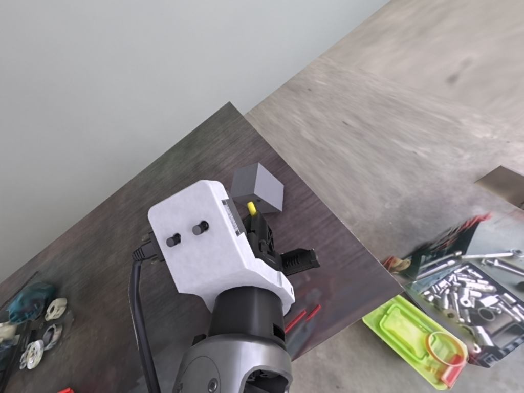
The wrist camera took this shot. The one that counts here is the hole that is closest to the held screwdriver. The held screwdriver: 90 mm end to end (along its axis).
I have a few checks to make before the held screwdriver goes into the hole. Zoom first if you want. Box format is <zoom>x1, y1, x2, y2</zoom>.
<zoom>200, 160, 300, 260</zoom>
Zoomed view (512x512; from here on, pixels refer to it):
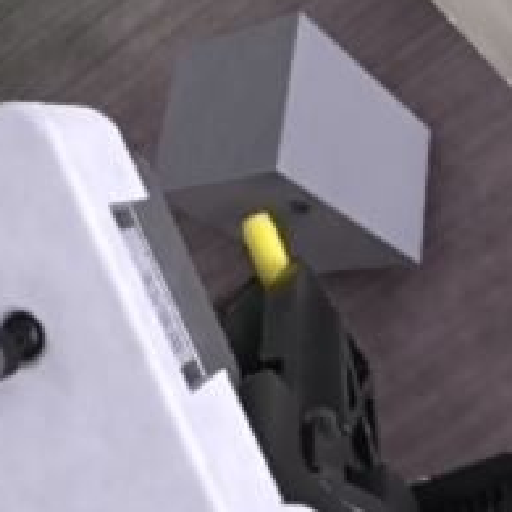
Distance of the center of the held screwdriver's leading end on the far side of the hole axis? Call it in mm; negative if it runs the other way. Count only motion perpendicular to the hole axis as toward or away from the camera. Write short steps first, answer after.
Leading end at [254, 218], hole at [293, 206]
Gap along the axis ≈ 3.6 mm
Pushed straight in, it lands at [256, 205]
Its miss has a component of 4.1 px farther from the camera
Scale that way ≈ 1.36 px/mm
Offset = 4.1 / 1.36 = 3.0 mm
Answer: 3.0
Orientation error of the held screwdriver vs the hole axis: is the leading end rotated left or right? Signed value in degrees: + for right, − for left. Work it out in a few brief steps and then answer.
Leading end at [254, 218]
10 mm back along its center line: [268, 253]
If it were straight, that would be at [248, 254]
The difference has a component of 19.0 px right
At about 3.86 px/mm, that's 19.0 / 3.86 = 4.9 mm
Its tail end leans asin(4.9 / 10) = 29° that way, so its leading end points left
Answer: -29
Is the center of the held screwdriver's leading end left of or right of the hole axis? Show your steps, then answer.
Leading end at [254, 218], hole at [293, 206]
Gap along the axis ≈ 3.6 mm
Pushed straight in, it lands at [256, 205]
Its miss has a component of 36.7 px left
Scale that way ≈ 3.81 px/mm
Offset = 36.7 / 3.81 = 9.6 mm
Answer: Left
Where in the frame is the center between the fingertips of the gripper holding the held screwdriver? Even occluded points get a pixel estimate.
[280, 271]
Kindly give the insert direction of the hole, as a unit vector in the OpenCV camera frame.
[0.12, -0.91, 0.39]
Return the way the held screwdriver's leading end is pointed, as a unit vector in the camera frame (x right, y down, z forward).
[-0.37, -0.91, 0.18]
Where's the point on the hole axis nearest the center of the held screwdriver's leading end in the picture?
[291, 219]
